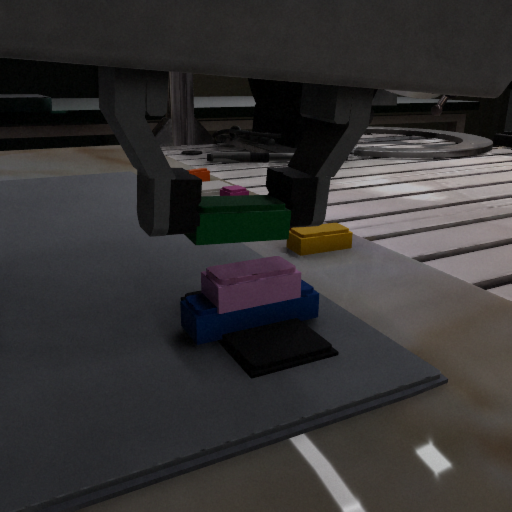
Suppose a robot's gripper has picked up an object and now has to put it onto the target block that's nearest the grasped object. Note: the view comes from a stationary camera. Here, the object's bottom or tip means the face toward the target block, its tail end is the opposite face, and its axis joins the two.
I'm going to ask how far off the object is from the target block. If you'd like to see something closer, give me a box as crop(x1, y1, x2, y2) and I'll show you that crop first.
crop(70, 150, 330, 410)
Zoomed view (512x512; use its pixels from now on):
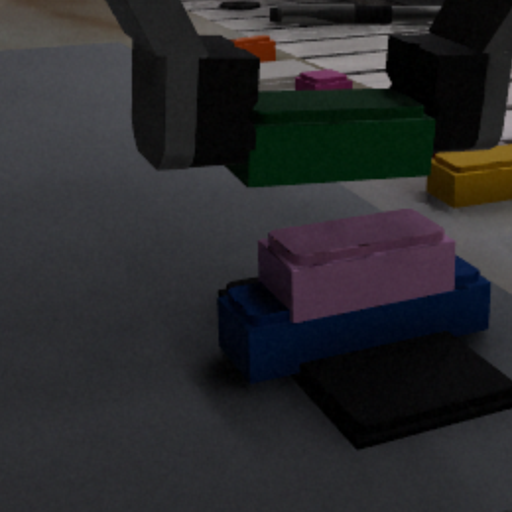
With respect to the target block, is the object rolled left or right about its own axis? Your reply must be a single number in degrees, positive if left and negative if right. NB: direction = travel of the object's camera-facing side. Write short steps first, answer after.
Across its bottom, its midline runs from [231, 172] to [409, 162]
Matched to the target block, that would run from [232, 173] to [407, 161]
So it's rolled about 2° left
So: +2
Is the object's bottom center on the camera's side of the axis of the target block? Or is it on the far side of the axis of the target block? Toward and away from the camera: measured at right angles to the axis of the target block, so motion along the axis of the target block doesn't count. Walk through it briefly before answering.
Bottom at [323, 167], target block at [356, 230]
Gap along the axis ≈ 14.2 mm
Pushed straight on, it lands at [324, 247]
Its miss has a component of 16.9 px towards the camera
Scale that way ≈ 2.05 px/mm
Offset = 16.9 / 2.05 = 8.2 mm
So: Camera's side
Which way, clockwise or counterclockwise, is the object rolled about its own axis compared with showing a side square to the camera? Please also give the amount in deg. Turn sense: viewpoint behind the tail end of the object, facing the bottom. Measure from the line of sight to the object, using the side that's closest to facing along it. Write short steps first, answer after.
Across its bottom, its midline runs from [231, 172] to [409, 162]
Square to the camera, that would run from [227, 160] to [419, 173]
So it's rolled about 24° counterclockwise
So: Counterclockwise, 24°
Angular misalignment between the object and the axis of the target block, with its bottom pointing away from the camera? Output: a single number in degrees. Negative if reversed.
0
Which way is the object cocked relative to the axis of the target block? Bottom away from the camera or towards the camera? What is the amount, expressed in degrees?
0°
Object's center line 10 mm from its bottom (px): [327, 108]
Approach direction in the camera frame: [-0.01, 0.94, 0.33]
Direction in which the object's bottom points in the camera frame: [-0.08, 0.94, 0.32]
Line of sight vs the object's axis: 73°
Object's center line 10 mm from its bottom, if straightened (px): [323, 108]
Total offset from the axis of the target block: 10.0 mm
